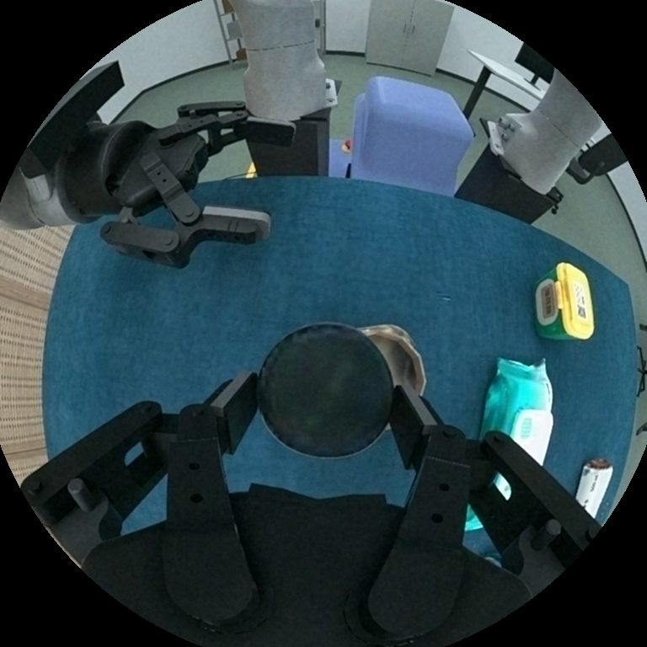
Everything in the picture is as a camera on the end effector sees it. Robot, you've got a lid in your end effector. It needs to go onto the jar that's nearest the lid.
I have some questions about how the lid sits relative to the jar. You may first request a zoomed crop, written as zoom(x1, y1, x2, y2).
zoom(160, 250, 500, 590)
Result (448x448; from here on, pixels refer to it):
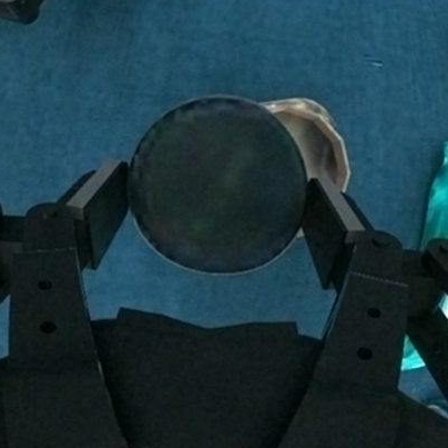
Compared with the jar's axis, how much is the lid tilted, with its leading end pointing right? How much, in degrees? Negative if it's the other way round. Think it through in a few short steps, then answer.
Leading end at [219, 183]
10 mm back along its center line: [219, 193]
If it were straight, that would be at [220, 185]
The difference has a component of 0.8 px left
At about 2.85 px/mm, that's 0.8 / 2.85 = 0.3 mm
Its back end leans asin(0.3 / 10) = 2° that way, so its leading end points right
Answer: 2
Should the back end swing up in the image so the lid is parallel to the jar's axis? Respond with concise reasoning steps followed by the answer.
Leading end at [219, 183]
10 mm back along its center line: [219, 193]
If it were straight, that would be at [220, 185]
The difference has a component of 7.6 px down in the image
At about 2.8 px/mm, that's 7.6 / 2.8 = 2.7 mm
Its back end leans asin(2.7 / 10) = 16° that way, so its leading end points up in the image
Answer: yes
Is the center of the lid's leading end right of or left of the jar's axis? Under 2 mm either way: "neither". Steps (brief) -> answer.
Leading end at [219, 183], jar at [286, 173]
Gap along the axis ≈ 15.5 mm
Pushed straight on, it lands at [219, 180]
Its miss has a component of 66.8 px left
Scale that way ≈ 2.29 px/mm
Offset = 66.8 / 2.29 = 29.2 mm
Answer: left
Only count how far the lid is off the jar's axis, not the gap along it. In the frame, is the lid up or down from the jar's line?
It's down from the line in the frame.
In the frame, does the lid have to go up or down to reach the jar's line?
It has to go up in the frame.
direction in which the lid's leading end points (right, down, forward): [0.03, -0.09, 1.00]
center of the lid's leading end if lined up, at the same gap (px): [294, 175]
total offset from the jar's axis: 29.2 mm
